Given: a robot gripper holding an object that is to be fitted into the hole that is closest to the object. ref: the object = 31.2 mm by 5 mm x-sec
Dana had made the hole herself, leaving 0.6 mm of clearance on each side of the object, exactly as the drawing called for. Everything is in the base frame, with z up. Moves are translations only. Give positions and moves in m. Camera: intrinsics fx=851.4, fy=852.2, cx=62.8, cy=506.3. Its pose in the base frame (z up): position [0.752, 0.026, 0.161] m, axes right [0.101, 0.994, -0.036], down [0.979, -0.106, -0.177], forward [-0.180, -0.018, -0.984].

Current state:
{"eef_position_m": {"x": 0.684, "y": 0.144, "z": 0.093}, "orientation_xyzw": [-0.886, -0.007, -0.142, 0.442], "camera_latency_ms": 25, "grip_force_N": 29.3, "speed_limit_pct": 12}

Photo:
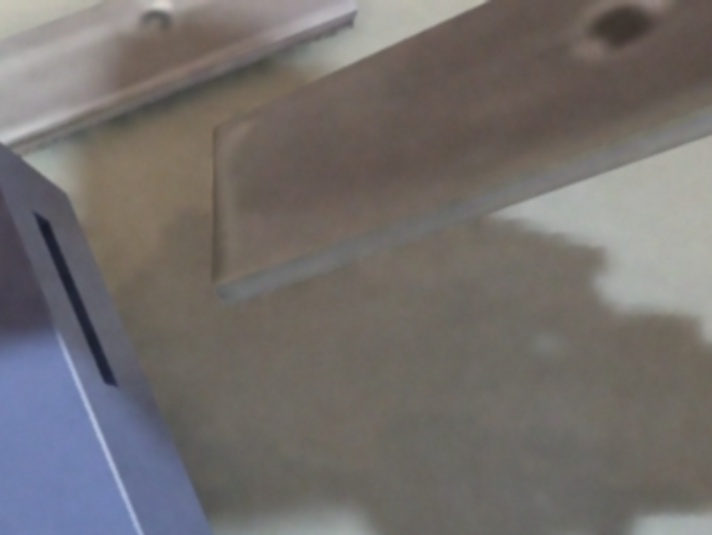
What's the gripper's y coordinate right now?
0.144
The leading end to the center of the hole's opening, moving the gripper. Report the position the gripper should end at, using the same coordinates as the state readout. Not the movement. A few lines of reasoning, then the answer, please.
Now at {"x": 0.684, "y": 0.144, "z": 0.093}
Move by {"x": 0.006, "y": -0.022, "z": -0.011}
x: 0.684 + 0.006 = 0.690
y: 0.144 - 0.022 = 0.122
z: 0.093 - 0.011 = 0.082
Final answer: {"x": 0.690, "y": 0.122, "z": 0.082}
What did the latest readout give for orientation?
[-0.886, -0.007, -0.142, 0.442]
